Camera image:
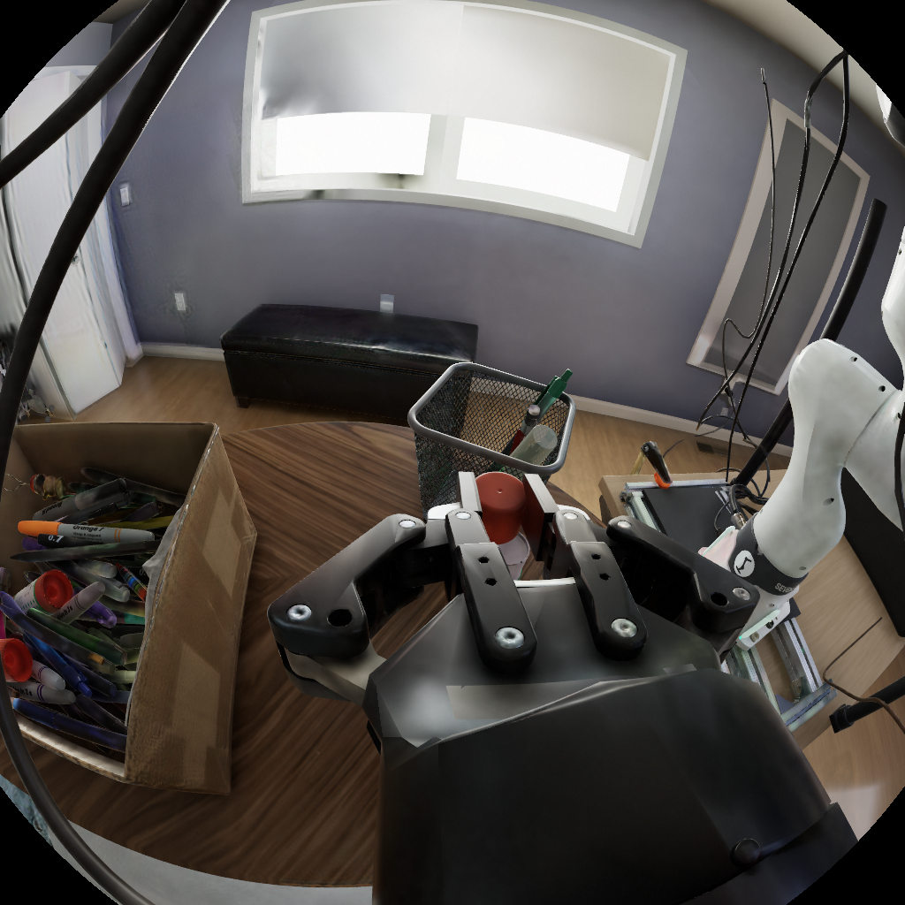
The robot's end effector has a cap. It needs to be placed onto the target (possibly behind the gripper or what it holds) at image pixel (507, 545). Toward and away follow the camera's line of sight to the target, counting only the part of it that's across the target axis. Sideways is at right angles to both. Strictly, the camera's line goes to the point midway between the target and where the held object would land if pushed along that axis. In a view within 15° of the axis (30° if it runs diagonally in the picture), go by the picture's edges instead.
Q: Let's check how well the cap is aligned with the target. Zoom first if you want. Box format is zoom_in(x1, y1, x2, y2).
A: zoom_in(410, 490, 550, 630)
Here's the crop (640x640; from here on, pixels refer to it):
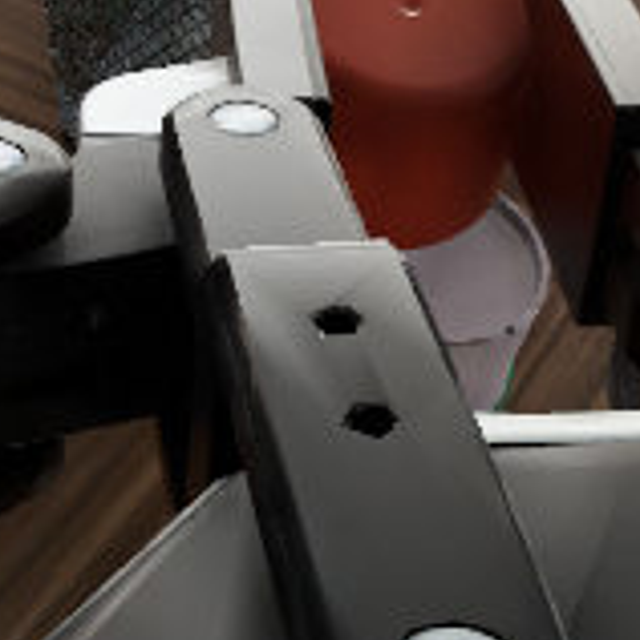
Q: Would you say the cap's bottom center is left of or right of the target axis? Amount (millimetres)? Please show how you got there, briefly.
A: Bottom at [377, 150], target at [444, 255]
Gap along the axis ≈ 12.2 mm
Pushed straight on, it lands at [353, 219]
Its miss has a component of 98.5 px left
Scale that way ≈ 9.32 px/mm
Offset = 98.5 / 9.32 = 10.6 mm
Answer: Left, 10.6 mm
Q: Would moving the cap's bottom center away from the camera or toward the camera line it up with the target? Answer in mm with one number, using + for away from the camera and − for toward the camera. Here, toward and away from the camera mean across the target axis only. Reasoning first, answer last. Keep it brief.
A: Bottom at [377, 150], target at [444, 255]
Gap along the axis ≈ 12.2 mm
Pushed straight on, it lands at [353, 219]
Its miss has a component of 1.9 px away from the camera
Scale that way ≈ 7.33 px/mm
Offset = 1.9 / 7.33 = 0.3 mm
Answer: -0.3
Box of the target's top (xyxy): [338, 169, 549, 347]
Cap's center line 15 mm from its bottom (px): [400, 51]
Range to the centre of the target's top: 19.1 cm
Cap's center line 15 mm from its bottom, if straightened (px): [410, 55]
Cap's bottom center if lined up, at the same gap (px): [473, 188]
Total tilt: 4°
